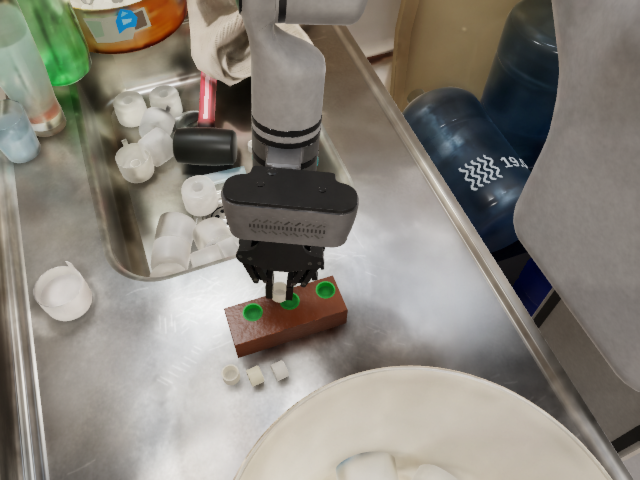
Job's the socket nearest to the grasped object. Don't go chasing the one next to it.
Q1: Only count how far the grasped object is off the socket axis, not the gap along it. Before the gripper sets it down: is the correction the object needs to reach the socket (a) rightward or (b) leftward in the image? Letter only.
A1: a

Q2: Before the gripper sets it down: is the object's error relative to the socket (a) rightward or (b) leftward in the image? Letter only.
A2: b

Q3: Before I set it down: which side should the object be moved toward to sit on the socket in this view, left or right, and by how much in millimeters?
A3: Right, 11 millimeters
